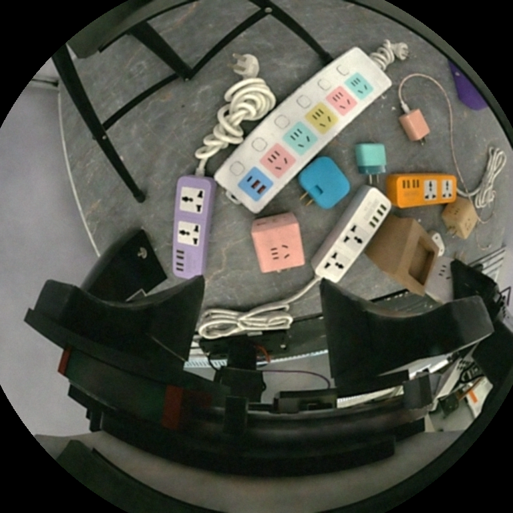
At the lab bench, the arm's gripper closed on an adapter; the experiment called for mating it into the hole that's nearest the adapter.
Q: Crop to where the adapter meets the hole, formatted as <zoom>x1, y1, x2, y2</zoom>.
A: <zoom>360, 220, 480, 340</zoom>
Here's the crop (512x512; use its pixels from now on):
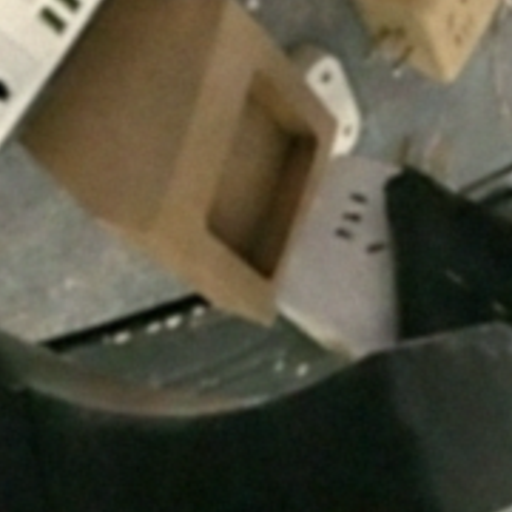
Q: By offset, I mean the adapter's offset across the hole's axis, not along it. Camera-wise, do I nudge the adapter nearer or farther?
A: nearer
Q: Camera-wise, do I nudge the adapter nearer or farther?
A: nearer
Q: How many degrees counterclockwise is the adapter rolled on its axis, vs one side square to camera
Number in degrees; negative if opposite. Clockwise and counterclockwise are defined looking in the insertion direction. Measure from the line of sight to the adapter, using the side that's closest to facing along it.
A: -11.1
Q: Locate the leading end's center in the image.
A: (324, 249)
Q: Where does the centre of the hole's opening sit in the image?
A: (266, 179)
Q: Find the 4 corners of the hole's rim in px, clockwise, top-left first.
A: (254, 63), (320, 138), (271, 285), (200, 226)
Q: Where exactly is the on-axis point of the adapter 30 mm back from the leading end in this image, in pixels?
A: (387, 273)
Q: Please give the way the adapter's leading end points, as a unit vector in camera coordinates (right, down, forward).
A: [-0.11, -0.19, 0.97]
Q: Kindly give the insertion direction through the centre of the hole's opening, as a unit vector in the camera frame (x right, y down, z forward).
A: [-0.15, -0.13, 0.98]
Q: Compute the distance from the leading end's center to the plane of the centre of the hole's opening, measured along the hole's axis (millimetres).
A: 24 mm
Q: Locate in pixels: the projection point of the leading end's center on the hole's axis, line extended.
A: (317, 189)
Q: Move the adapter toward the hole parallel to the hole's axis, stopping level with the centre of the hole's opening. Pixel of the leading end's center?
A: (276, 236)
